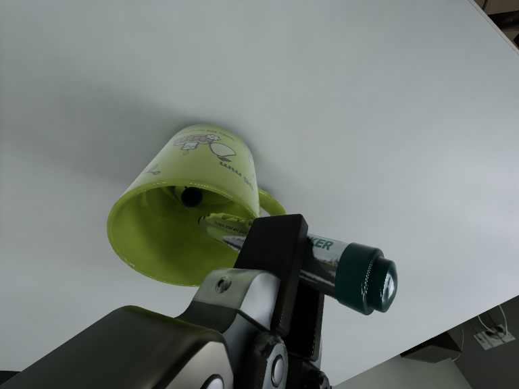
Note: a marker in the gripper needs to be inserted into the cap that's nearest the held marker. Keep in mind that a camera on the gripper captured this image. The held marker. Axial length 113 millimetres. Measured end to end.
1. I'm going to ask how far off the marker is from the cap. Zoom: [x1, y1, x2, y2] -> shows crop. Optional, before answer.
[150, 160, 250, 260]
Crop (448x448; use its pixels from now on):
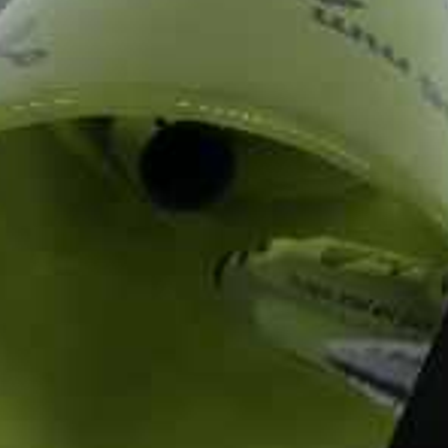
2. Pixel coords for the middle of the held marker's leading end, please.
[224, 269]
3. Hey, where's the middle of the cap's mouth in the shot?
[188, 166]
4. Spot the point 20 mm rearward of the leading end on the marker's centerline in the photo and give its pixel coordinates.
[294, 294]
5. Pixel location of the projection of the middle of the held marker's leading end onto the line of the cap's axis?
[257, 217]
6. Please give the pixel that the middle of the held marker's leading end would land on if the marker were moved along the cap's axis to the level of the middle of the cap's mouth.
[160, 209]
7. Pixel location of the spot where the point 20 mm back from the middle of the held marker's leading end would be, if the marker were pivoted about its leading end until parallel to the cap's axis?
[273, 316]
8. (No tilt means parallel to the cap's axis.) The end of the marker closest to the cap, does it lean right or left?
It leans left.
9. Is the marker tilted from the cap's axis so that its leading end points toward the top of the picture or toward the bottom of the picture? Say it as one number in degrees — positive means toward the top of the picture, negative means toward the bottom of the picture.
-6
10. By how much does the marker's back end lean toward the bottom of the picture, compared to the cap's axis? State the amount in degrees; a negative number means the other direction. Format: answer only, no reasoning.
-6
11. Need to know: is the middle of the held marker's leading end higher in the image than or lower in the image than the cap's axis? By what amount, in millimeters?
7.2 mm lower
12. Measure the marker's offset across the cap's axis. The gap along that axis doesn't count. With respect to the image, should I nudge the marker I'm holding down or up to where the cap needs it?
up
